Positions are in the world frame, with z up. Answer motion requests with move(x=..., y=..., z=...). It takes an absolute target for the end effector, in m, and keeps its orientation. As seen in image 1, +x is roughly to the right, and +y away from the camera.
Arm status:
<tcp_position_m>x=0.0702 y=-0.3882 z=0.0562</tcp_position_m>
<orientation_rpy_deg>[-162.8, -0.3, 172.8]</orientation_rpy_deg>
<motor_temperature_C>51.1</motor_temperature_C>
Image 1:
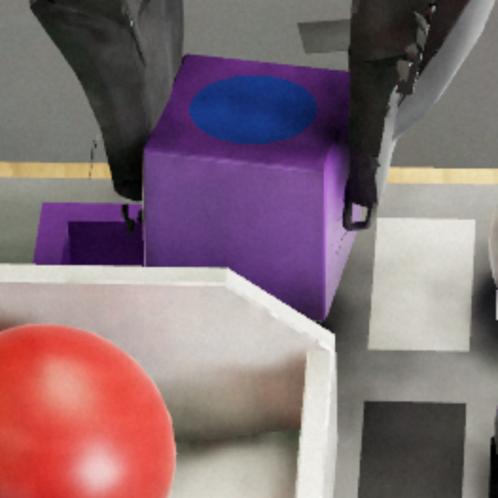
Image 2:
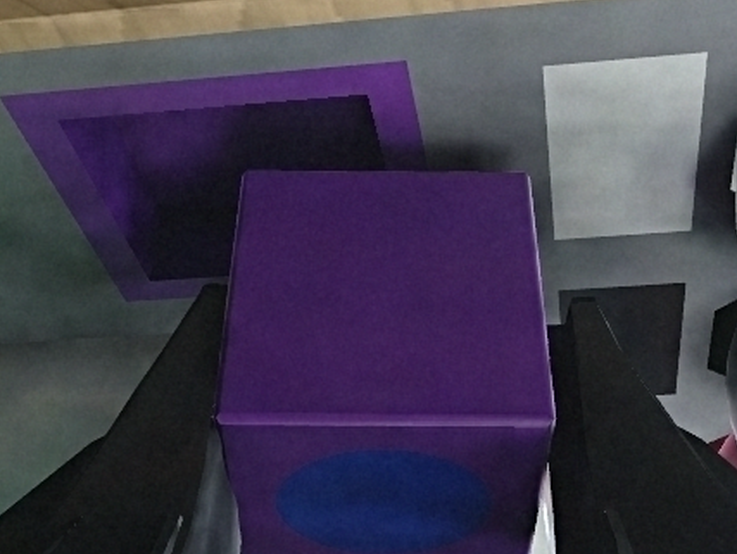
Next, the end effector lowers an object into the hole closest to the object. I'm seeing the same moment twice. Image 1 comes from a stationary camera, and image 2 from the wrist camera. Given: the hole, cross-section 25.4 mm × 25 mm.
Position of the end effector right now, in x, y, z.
x=0.0702 y=-0.3882 z=0.0562

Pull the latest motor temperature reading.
51.1 C

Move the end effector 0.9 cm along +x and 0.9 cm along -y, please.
move(x=0.0792, y=-0.3972, z=0.0562)
